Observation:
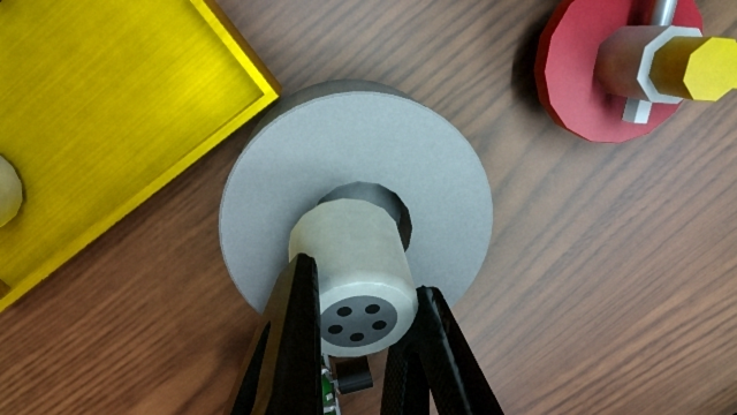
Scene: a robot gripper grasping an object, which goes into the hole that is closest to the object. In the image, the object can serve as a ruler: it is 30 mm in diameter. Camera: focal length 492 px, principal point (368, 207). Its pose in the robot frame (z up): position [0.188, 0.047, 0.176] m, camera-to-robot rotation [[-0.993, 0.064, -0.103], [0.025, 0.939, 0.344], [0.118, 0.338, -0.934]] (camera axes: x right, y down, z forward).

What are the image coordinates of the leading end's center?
(343, 236)
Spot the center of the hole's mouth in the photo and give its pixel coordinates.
(360, 232)
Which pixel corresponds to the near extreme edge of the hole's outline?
(349, 182)
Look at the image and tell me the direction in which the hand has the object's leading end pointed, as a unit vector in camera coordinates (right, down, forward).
[-0.15, -0.63, 0.77]
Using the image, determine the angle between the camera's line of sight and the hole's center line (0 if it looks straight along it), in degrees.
23°
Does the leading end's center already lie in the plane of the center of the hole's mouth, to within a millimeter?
no
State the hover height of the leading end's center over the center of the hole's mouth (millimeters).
11.0 mm
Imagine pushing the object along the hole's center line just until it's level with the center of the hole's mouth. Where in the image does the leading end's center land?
(340, 222)
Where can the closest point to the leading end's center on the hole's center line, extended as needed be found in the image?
(364, 247)
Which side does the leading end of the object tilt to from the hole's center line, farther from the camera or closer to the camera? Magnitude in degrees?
closer, 19°
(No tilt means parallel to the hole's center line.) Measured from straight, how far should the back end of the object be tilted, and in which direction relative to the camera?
19°, toward the camera
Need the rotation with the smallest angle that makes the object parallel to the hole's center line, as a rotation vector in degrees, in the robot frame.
[19, 2, 0]
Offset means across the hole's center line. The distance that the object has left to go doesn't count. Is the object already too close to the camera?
Yes
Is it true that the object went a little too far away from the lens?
No
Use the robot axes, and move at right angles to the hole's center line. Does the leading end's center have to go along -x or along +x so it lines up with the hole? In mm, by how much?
-x, 5.8 mm
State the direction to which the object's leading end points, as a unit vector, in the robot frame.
[0.03, -0.33, -0.94]
